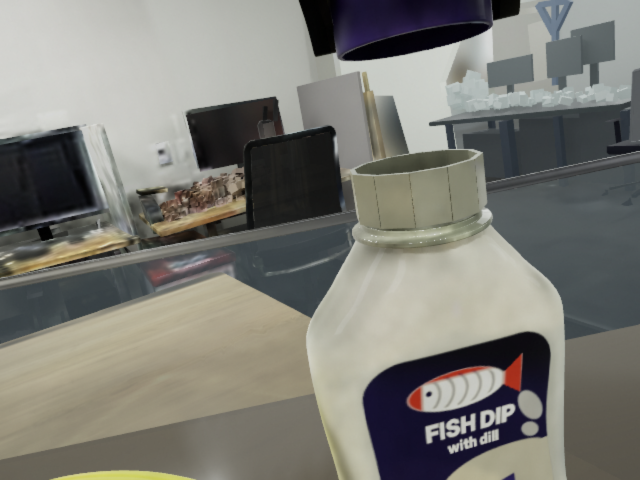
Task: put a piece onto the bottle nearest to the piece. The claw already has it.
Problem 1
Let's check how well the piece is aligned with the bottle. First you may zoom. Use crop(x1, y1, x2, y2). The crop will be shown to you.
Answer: crop(290, 0, 560, 270)
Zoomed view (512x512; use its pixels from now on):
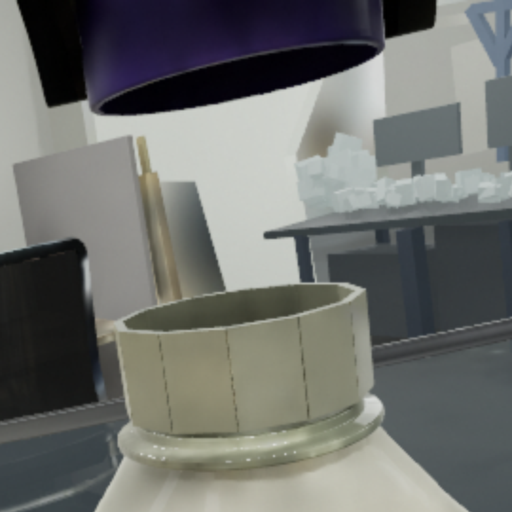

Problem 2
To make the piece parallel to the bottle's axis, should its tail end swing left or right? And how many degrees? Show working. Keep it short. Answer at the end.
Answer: Lower end at [236, 83]
10 mm back along its center line: [225, 7]
If it were straight, that would be at [227, 5]
The difference has a component of 1.9 px left
At about 7.59 px/mm, that's 1.9 / 7.59 = 0.3 mm
Its tail end leans asin(0.3 / 10) = 2° that way, so its lower end points right
=> right, 2 degrees

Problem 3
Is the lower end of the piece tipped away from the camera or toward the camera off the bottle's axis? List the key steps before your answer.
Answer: If it were straight, the piece would be seen about 93° from end-on
It's seen about 98° from end-on
Its tail end leans 98 - 93 = 5° away from the camera, so its lower end points toward the camera
=> toward

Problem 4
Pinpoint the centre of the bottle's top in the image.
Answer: [234, 305]

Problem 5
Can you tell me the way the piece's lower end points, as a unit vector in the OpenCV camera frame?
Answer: [0.17, 0.97, 0.18]

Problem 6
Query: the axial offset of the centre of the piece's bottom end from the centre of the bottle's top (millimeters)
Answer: 30.4 mm

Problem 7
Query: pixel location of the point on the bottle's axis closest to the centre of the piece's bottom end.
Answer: [208, 88]
